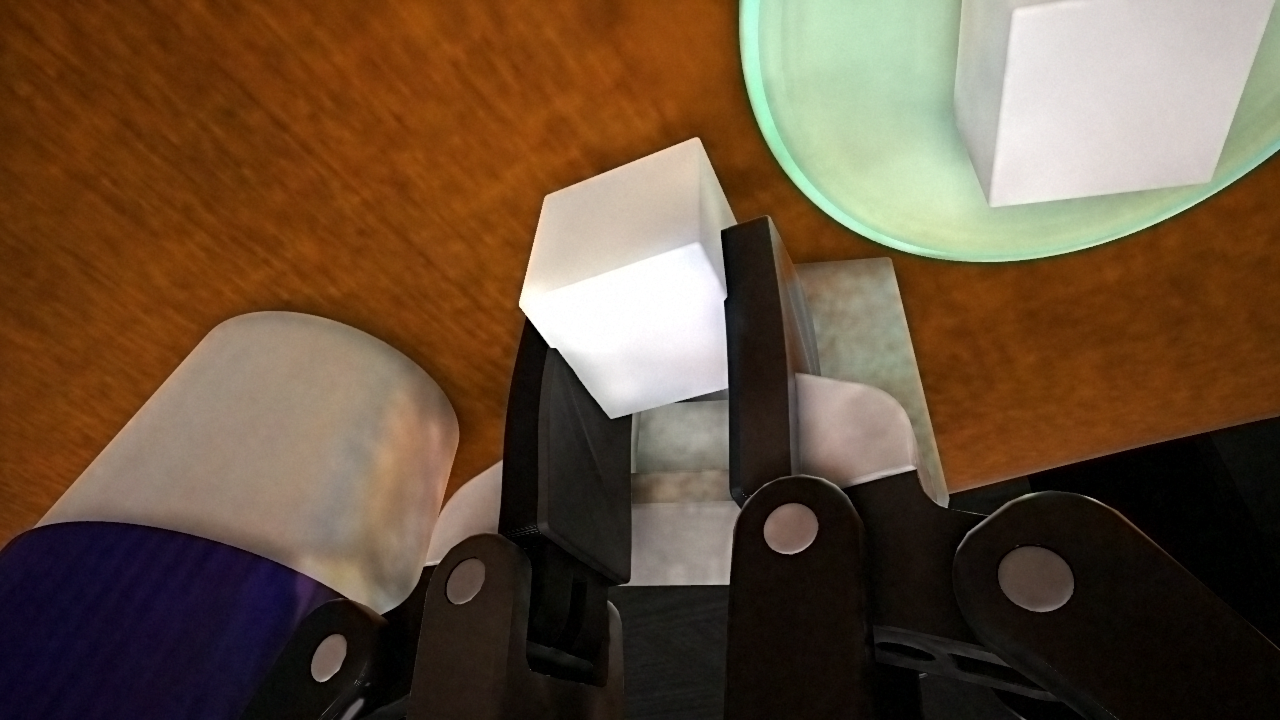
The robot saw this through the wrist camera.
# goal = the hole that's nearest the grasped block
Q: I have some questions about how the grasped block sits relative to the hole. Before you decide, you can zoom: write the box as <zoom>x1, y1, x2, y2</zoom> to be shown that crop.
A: <zoom>530, 150, 930, 550</zoom>
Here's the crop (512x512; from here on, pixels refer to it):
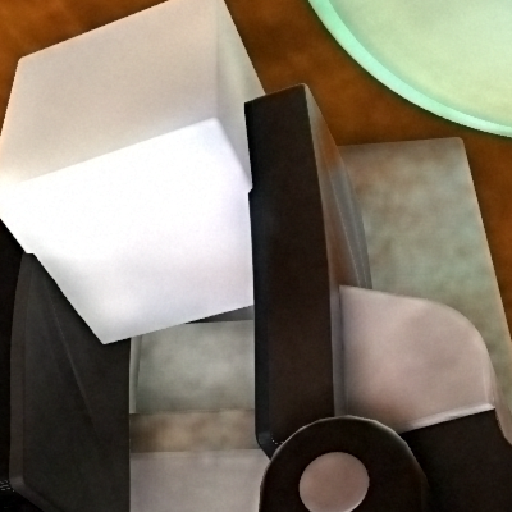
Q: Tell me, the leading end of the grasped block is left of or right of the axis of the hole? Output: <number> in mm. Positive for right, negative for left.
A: -0.2
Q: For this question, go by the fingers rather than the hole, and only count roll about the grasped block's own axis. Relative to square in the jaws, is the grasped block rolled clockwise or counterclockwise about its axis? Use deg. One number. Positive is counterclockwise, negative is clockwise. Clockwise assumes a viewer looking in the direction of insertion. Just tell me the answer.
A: 2
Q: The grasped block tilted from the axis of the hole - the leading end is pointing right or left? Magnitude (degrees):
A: 15° right
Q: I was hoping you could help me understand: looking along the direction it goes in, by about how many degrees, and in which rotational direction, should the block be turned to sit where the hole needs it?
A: 2° clockwise
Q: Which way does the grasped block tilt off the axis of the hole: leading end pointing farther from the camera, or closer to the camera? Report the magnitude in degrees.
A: 3° closer
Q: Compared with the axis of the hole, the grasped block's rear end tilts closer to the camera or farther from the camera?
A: Farther
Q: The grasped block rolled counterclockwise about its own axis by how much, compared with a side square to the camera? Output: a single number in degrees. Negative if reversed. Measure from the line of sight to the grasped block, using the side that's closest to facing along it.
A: -21
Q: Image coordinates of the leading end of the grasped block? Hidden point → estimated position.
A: x=196, y=244
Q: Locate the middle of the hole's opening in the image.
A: x=214, y=328
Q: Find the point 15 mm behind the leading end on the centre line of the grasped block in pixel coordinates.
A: x=143, y=151
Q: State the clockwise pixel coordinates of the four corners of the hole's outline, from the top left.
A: x=126, y=263, x=310, y=251, x=320, y=406, x=108, y=414
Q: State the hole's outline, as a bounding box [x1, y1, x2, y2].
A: [108, 251, 320, 414]
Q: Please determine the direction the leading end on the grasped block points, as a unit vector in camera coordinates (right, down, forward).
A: [0.42, 0.65, 0.64]
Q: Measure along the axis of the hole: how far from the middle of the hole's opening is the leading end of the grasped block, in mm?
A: 15.8 mm
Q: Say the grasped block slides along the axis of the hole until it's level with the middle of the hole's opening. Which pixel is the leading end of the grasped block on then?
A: x=213, y=330
